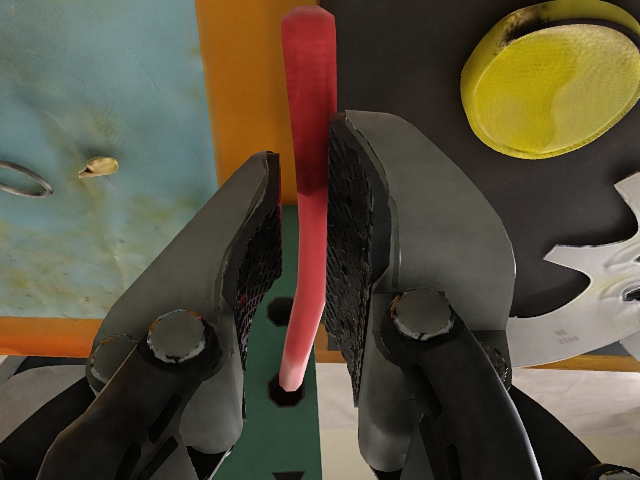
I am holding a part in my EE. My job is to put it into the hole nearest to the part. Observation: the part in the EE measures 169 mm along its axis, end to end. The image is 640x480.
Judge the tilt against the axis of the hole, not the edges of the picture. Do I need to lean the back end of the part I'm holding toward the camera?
No.
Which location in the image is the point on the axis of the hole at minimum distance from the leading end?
(286, 379)
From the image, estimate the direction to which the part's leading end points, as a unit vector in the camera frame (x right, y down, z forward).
[-0.05, 0.51, 0.86]
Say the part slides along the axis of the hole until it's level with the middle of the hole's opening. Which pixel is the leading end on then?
(290, 389)
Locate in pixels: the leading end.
(290, 379)
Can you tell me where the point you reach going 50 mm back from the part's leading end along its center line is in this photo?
(292, 328)
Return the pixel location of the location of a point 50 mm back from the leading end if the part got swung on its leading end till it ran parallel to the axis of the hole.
(292, 313)
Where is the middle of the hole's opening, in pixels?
(286, 389)
